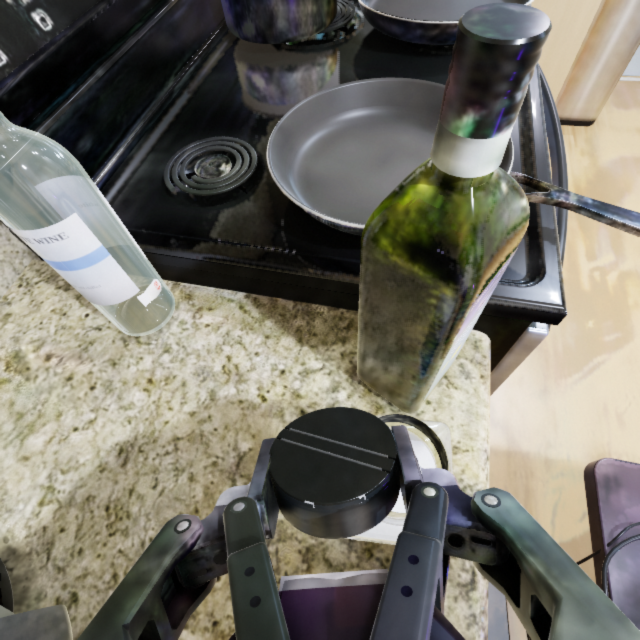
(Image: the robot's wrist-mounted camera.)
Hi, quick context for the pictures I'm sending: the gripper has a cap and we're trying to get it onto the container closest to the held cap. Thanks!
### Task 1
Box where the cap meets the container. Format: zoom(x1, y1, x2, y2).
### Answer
zoom(130, 250, 520, 640)
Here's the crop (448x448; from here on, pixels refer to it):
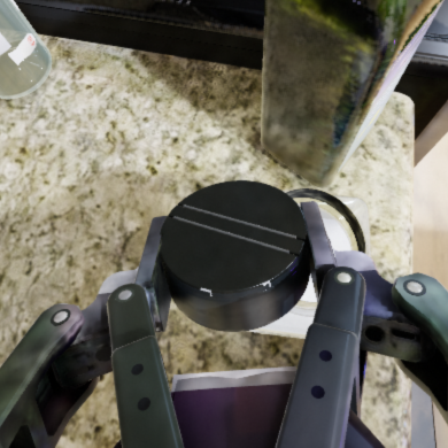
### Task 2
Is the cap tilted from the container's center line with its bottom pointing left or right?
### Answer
right
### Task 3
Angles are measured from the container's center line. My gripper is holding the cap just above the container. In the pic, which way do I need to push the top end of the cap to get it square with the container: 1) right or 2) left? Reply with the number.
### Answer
1
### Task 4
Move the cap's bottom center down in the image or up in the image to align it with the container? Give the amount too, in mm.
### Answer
12.4 mm up
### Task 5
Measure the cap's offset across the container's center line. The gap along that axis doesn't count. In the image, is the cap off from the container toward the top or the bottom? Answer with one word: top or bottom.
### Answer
bottom
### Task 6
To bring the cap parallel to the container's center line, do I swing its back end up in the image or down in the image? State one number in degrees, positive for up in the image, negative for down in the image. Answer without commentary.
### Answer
-34
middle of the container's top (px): (309, 241)
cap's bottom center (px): (238, 265)
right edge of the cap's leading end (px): (309, 260)
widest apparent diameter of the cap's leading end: 144 px
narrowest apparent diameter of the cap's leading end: 117 px
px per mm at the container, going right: 2.3
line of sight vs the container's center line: 13°
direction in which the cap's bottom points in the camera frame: [0.14, 0.90, 0.41]
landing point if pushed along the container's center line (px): (239, 272)
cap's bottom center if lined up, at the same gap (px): (316, 230)
